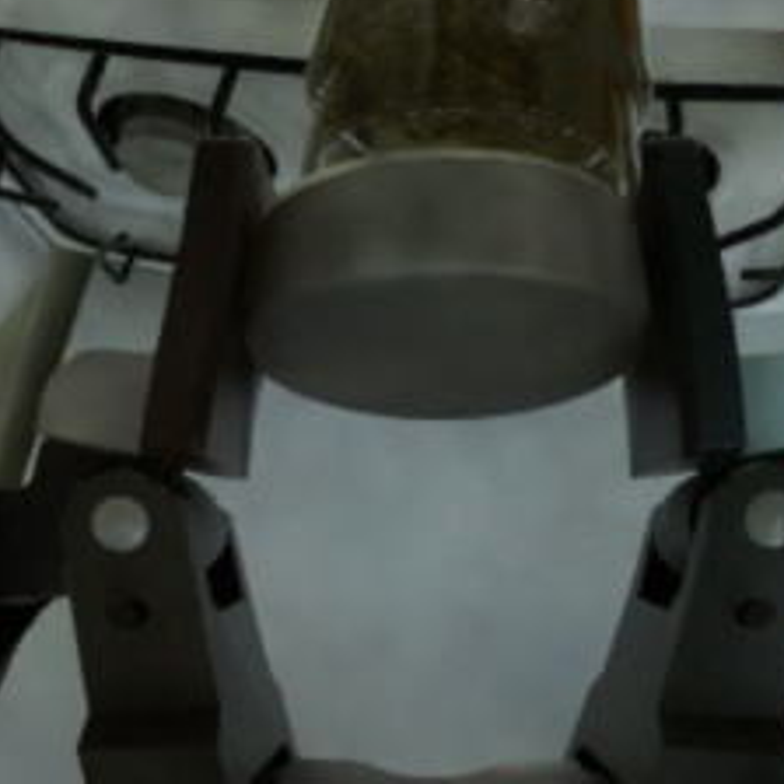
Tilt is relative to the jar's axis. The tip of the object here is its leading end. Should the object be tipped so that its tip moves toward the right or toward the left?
Its tip should move toward the right.
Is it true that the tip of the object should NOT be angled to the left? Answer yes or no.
yes
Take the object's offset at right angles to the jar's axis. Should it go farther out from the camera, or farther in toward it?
Farther in toward the camera, 5.4 mm.
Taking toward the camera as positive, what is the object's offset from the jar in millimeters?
-5.4 mm
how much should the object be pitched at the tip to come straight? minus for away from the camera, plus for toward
+5°
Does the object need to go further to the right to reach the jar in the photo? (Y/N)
Y
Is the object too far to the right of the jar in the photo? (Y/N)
N
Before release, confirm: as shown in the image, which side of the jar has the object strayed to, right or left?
Left
